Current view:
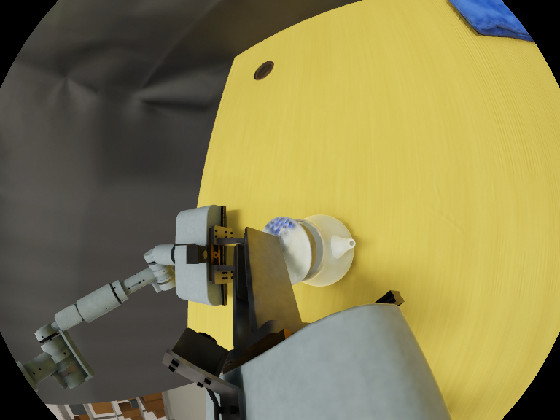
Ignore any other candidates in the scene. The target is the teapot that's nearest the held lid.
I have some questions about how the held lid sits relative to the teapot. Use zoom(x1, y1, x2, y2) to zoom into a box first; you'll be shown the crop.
zoom(240, 180, 370, 310)
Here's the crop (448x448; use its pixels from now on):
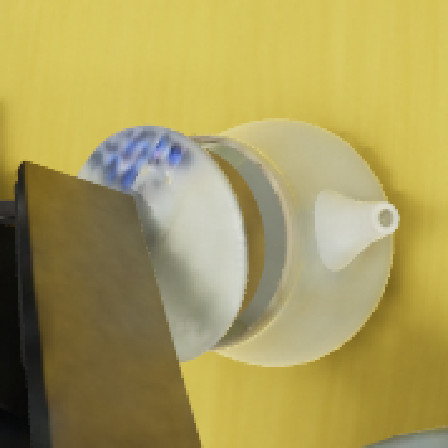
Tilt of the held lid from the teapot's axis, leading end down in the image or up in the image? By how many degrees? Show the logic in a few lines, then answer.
Leading end at x=186, y=240
10 mm back along its center line: x=162, y=244
If it were straight, that would be at x=165, y=239
The difference has a component of 4.6 px down in the image
At about 3.78 px/mm, that's 4.6 / 3.78 = 1.2 mm
Its rear end leans asin(1.2 / 10) = 7° that way, so its leading end points up in the image
So: up, 7 degrees
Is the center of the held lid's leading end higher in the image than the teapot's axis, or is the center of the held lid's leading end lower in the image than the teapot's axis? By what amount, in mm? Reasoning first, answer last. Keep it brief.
Leading end at x=186, y=240, teapot at x=193, y=242
Gap along the axis ≈ 7.5 mm
Pushed straight in, it lands at x=201, y=240
Its miss has a component of 2.5 px up in the image
Scale that way ≈ 3.51 px/mm
Offset = 2.5 / 3.51 = 0.7 mm
So: higher, 0.7 mm
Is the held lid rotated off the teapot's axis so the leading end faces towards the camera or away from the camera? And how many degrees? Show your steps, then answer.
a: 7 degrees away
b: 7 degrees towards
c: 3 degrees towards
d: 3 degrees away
Leading end at x=186, y=240
10 mm back along its center line: x=162, y=244
If it were straight, that would be at x=165, y=239
The difference has a component of 3.6 px away from the camera
At about 3.12 px/mm, that's 3.6 / 3.12 = 1.2 mm
Its rear end leans asin(1.2 / 10) = 7° that way, so its leading end points towards the camera
So: b
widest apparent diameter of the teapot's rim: 202 px
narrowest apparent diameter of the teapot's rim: 170 px
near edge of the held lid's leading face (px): x=266, y=242
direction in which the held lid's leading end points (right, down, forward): [0.69, 0.03, 0.73]
